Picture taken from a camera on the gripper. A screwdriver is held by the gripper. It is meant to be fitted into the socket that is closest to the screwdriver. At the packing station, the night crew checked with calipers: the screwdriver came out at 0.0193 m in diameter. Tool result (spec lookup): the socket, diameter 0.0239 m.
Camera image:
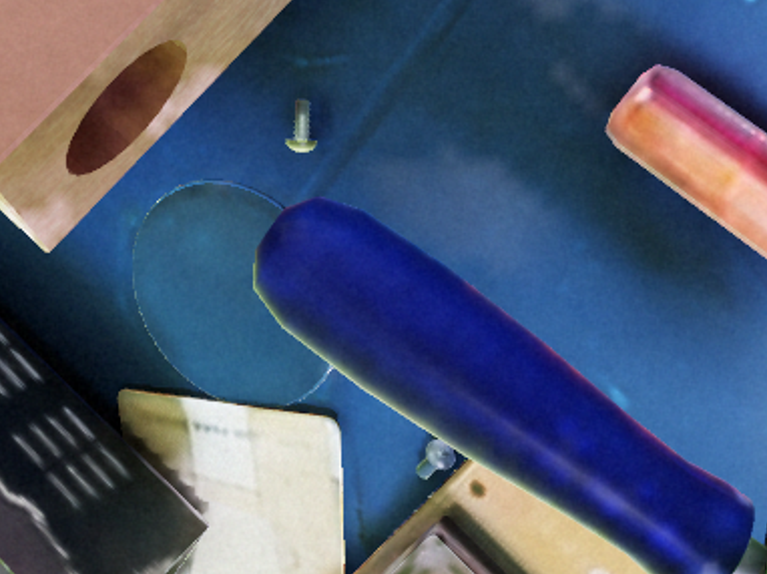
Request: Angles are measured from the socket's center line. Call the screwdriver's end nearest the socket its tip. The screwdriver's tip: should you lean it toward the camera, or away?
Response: away

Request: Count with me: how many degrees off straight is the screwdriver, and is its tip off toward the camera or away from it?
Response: 7.6 degrees, toward the camera.

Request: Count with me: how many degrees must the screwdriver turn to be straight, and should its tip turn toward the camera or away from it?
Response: 7.6 degrees, away from the camera.

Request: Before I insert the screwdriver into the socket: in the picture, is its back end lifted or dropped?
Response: Lifted

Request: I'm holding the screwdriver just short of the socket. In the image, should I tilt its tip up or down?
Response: Up
